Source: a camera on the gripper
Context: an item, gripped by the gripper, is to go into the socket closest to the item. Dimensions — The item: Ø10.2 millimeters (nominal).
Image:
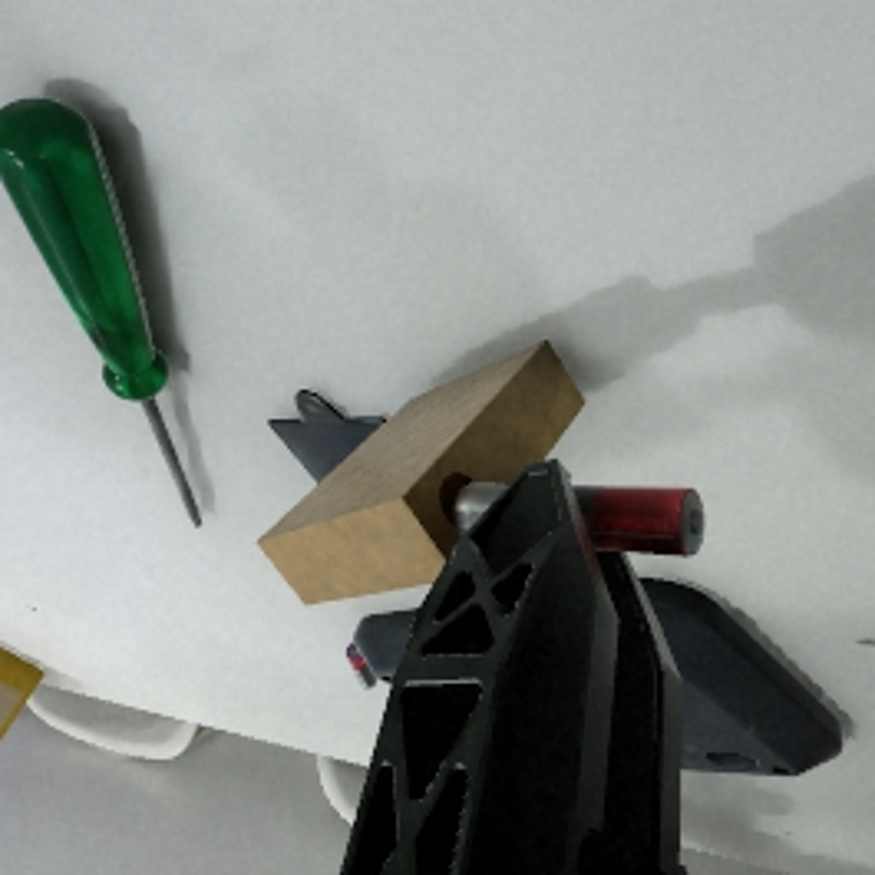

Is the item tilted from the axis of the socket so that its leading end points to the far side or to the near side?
near side

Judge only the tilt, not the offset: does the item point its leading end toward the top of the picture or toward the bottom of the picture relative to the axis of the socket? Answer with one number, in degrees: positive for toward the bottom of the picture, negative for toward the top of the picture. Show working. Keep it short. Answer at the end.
Leading end at (468, 511)
30 mm back along its center line: (613, 518)
If it were straight, that would be at (599, 477)
The difference has a component of 43.2 px toward the bottom of the picture
At about 6.4 px/mm, that's 43.2 / 6.4 = 6.8 mm
Its tail end leans asin(6.8 / 30) = 13° that way, so its leading end points toward the top of the picture
So: -13

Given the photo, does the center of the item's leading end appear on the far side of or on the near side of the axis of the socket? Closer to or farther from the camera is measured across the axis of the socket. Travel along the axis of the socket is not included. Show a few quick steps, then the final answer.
Leading end at (468, 511), socket at (460, 500)
Gap along the axis ≈ 4.1 mm
Pushed straight in, it lands at (453, 515)
Its miss has a component of 11.2 px to the near side
Scale that way ≈ 3.77 px/mm
Offset = 11.2 / 3.77 = 3.0 mm
So: near side

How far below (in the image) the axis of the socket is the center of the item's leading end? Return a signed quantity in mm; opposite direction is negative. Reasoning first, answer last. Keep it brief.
Leading end at (468, 511), socket at (460, 500)
Gap along the axis ≈ 4.1 mm
Pushed straight in, it lands at (453, 515)
Its miss has a component of 13.0 px toward the bottom of the picture
Scale that way ≈ 5.31 px/mm
Offset = 13.0 / 5.31 = 2.4 mm
So: 2.4

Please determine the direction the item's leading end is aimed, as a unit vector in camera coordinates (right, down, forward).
[-0.79, 0.06, 0.61]

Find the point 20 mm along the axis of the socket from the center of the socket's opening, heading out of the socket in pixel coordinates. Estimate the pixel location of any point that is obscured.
(539, 478)

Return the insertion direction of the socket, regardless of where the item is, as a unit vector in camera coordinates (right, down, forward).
[-0.71, 0.27, 0.65]

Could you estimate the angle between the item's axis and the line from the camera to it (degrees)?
51 deg

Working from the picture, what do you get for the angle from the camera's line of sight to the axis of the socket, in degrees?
45 deg

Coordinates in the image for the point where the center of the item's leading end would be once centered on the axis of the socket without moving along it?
(475, 496)
